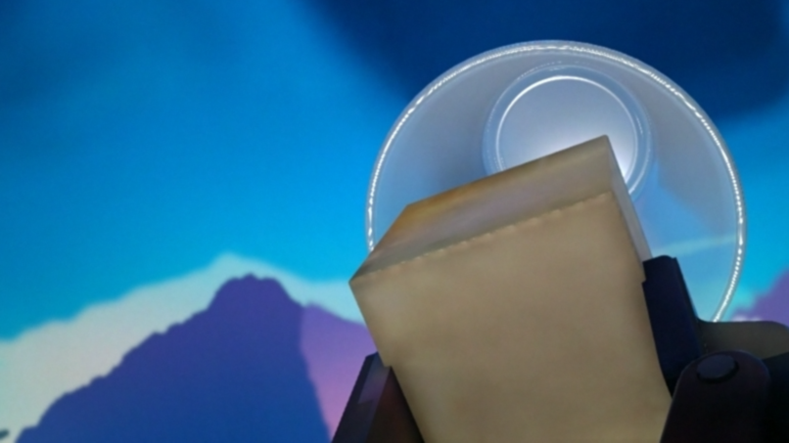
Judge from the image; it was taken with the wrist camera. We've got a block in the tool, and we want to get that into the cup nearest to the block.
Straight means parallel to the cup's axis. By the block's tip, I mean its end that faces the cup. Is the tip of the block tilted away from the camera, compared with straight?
No

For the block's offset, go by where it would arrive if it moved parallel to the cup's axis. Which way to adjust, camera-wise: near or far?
Near.
